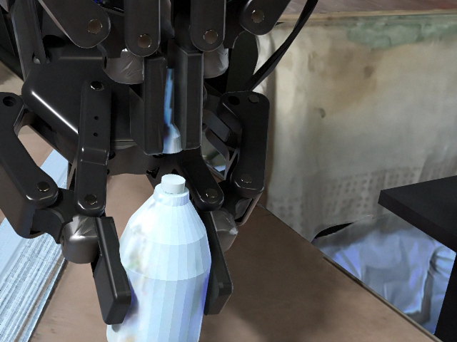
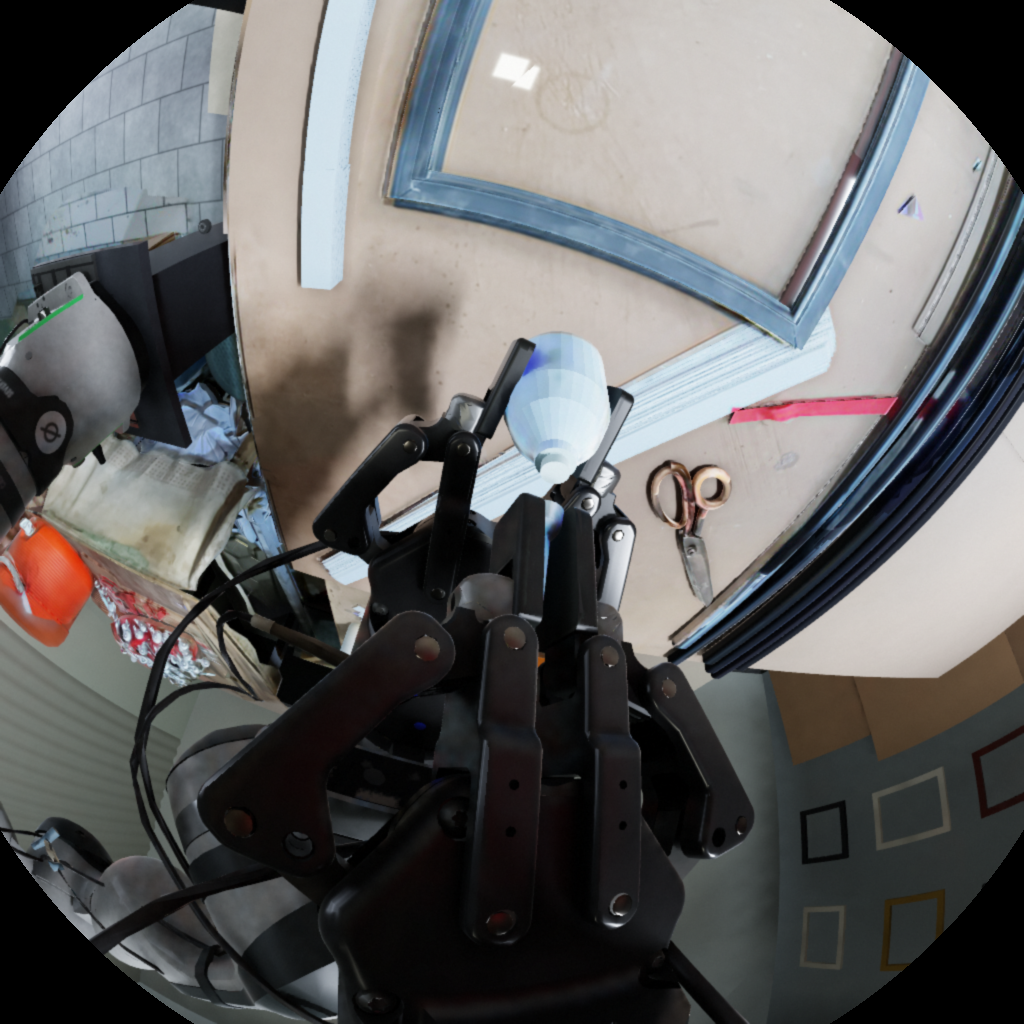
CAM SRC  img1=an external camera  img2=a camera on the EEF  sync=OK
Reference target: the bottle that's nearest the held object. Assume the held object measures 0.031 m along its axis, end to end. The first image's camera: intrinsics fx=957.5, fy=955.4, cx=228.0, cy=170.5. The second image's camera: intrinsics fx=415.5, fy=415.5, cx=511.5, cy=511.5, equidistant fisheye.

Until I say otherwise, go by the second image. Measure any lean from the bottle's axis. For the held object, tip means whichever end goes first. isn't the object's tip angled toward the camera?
yes
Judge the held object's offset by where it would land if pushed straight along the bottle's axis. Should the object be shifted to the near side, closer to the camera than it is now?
Yes
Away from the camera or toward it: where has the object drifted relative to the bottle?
Away from it
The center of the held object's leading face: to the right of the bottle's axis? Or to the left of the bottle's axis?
Left
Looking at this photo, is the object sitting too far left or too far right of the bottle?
It's sitting too far left.
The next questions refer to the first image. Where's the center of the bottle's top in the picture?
(173, 179)
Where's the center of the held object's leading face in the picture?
(166, 147)
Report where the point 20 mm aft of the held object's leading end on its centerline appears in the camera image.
(169, 97)
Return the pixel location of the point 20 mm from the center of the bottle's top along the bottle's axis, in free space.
(179, 130)
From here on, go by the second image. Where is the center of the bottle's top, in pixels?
(555, 473)
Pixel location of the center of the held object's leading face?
(543, 514)
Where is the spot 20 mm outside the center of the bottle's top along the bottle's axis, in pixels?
(552, 521)
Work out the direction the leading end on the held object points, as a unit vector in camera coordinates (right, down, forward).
[0.09, -0.76, 0.64]
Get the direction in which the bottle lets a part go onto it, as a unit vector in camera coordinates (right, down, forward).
[0.11, -0.72, 0.69]
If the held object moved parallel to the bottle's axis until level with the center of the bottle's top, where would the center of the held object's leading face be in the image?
(544, 492)
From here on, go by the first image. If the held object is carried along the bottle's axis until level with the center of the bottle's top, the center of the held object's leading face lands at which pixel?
(163, 169)
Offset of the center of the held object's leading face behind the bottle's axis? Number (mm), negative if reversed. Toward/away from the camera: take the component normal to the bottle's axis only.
+8
